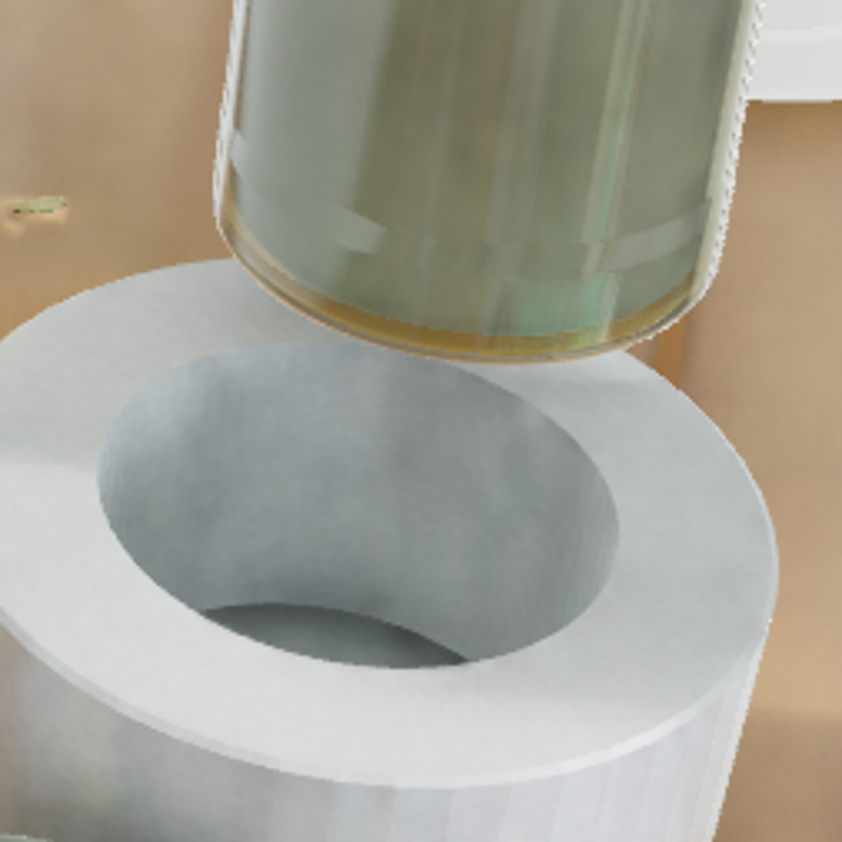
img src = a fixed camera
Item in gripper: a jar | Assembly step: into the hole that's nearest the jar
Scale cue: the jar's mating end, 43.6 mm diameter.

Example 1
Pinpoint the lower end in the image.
[464, 238]
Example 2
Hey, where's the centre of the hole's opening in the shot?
[359, 497]
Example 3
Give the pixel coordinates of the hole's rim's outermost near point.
[326, 661]
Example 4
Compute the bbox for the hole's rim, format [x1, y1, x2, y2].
[97, 342, 618, 668]
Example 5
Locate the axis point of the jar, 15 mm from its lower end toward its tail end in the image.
[485, 84]
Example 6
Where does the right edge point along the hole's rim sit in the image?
[619, 546]
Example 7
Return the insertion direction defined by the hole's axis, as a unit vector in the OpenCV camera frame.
[-0.11, 0.76, 0.64]
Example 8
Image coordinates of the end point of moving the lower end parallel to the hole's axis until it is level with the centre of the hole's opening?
[439, 365]
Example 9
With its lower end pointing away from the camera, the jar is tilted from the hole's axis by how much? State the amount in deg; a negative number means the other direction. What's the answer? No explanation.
-3
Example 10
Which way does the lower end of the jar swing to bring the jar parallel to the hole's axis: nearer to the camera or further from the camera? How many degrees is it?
3° further
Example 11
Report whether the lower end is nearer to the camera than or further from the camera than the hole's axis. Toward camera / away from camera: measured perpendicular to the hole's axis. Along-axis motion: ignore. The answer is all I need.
further
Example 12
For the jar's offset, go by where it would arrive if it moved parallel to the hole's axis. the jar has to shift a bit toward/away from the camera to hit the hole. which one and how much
toward, 21.1 mm
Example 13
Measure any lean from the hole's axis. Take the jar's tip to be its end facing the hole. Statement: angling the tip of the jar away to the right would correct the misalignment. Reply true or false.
false
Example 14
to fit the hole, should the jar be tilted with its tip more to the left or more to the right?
left
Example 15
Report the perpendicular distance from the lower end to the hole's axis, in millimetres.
21.6
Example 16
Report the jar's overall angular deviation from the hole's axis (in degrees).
4
